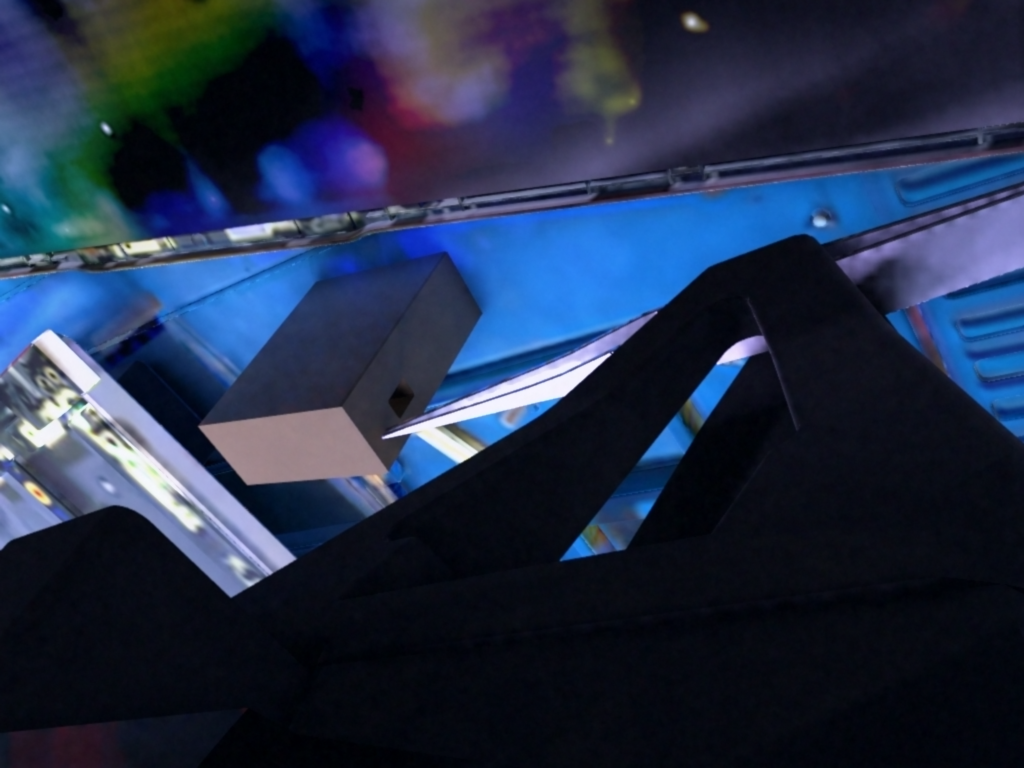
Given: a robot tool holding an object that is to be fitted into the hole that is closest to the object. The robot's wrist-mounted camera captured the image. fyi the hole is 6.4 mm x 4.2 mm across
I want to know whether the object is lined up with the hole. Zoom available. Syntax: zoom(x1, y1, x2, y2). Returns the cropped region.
zoom(270, 300, 500, 530)
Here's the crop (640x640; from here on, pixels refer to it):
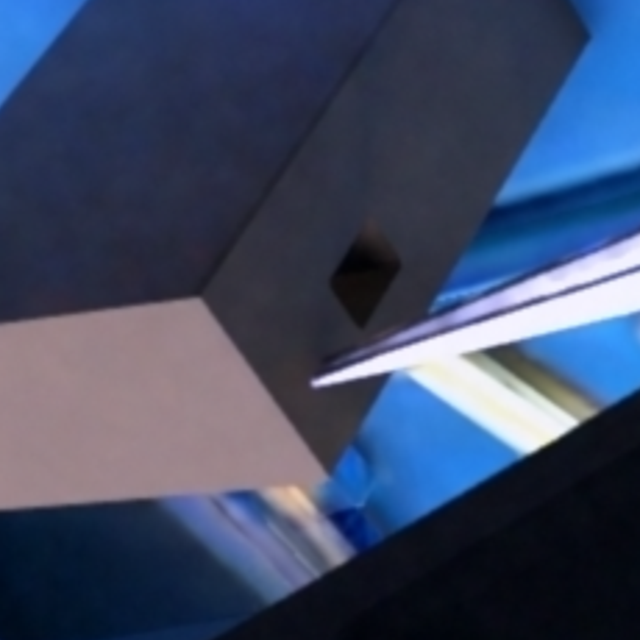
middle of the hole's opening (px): (366, 273)
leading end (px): (320, 371)
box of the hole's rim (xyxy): [326, 213, 403, 333]
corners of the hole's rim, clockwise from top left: (371, 213), (403, 263), (361, 333), (326, 283)
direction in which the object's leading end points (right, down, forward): [-0.78, 0.26, 0.57]
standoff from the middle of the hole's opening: 0 mm
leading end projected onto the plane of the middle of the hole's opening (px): (315, 372)
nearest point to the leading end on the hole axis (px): (371, 272)
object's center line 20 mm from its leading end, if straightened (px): (593, 341)

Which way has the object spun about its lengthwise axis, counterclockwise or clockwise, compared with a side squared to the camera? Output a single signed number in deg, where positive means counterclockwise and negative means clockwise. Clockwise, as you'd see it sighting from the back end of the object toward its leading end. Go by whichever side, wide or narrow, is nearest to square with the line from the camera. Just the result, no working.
30

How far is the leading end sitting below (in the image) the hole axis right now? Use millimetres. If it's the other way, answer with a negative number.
6

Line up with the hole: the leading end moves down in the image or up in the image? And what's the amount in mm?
up, 6 mm

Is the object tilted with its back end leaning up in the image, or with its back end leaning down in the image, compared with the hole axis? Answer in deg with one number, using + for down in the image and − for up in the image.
-9

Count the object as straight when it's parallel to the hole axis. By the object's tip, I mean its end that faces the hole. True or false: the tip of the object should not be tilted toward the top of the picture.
False

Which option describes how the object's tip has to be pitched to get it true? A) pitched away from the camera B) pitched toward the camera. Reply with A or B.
B

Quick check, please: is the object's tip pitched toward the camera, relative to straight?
No

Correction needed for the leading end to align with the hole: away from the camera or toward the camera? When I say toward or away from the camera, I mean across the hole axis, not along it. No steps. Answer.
away

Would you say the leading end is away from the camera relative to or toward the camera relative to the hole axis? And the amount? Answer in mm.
toward, 6 mm
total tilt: 9°
